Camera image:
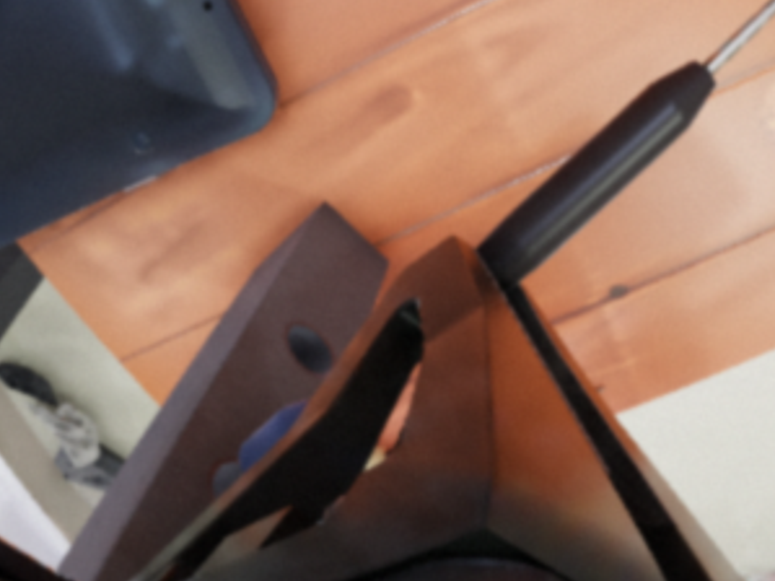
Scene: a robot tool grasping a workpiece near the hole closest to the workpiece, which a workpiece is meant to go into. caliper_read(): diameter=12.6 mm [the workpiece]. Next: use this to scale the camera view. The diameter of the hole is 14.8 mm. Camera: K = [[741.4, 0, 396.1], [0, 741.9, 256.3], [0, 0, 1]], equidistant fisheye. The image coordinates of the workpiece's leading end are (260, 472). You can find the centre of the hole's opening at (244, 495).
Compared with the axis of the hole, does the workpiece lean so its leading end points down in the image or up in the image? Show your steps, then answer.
Leading end at (260, 472)
50 mm back along its center line: (450, 306)
If it were straight, that would be at (451, 328)
The difference has a component of 18.5 px up in the image
At about 6.24 px/mm, that's 18.5 / 6.24 = 3.0 mm
Its rear end leans asin(3.0 / 50) = 3° that way, so its leading end points down in the image
Answer: down
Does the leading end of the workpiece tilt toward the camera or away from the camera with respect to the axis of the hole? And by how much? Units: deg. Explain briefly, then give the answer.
If it were straight, the workpiece would be seen about 47° from end-on
It's seen about 54° from end-on
Its rear end leans 54 - 47 = 7° away from the camera, so its leading end points toward the camera
Answer: 7 deg toward
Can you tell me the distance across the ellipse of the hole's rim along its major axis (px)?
75
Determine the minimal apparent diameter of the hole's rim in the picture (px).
52
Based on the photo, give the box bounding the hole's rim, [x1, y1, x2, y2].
[212, 462, 274, 530]
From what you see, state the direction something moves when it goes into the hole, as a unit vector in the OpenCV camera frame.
[-0.69, 0.60, 0.41]
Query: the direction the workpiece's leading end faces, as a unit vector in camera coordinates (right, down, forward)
[-0.69, 0.66, 0.29]
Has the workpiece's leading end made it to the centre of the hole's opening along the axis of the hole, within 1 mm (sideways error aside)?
no
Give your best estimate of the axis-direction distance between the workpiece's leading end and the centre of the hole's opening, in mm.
7.3
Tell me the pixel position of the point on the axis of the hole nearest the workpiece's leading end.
(266, 480)
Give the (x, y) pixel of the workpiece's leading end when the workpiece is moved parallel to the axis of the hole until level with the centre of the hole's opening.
(239, 488)
